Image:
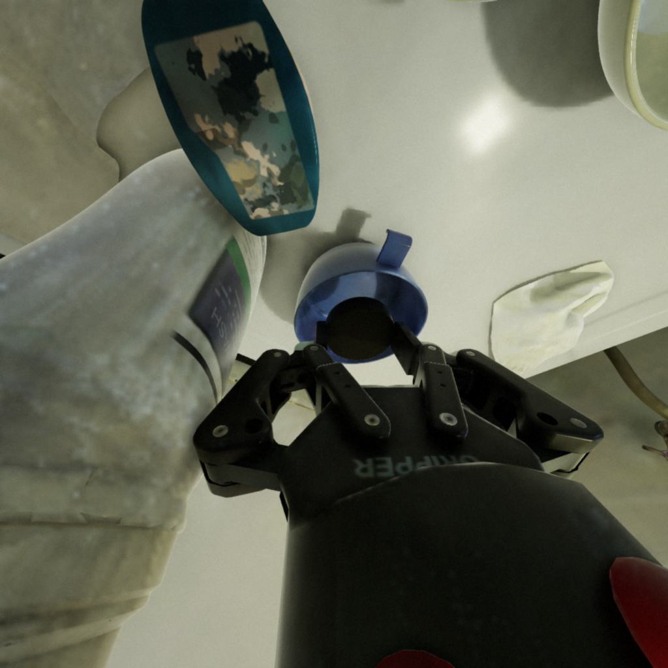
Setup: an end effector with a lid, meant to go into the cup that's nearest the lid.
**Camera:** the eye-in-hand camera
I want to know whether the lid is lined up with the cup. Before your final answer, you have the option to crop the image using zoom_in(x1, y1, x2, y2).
zoom_in(210, 130, 500, 420)
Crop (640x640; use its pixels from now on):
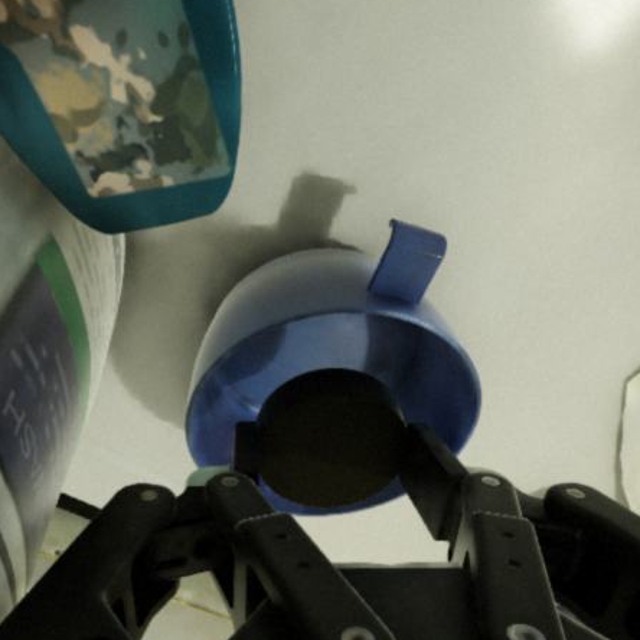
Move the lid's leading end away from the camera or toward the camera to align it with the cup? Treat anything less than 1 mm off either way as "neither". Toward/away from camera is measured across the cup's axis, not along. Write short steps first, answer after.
Leading end at x=327, y=428, cup at x=331, y=434
Gap along the axis ≈ 7.2 mm
Pushed straight in, it lands at x=325, y=414
Its miss has a component of 21.3 px toward the camera
Scale that way ≈ 1.96 px/mm
Offset = 21.3 / 1.96 = 10.9 mm
Answer: Away
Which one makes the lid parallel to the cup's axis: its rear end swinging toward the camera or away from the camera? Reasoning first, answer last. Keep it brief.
If it were straight, the lid would be seen about 46° from end-on
It's seen about 40° from end-on
Its rear end leans 46 - 40 = 6° toward the camera, so its leading end points away from the camera
Answer: Away
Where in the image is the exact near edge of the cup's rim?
x=311, y=315
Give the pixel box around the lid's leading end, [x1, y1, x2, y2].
[255, 367, 400, 479]
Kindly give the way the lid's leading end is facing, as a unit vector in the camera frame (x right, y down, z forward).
[-0.04, -0.67, 0.74]
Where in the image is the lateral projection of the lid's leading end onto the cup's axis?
x=334, y=449
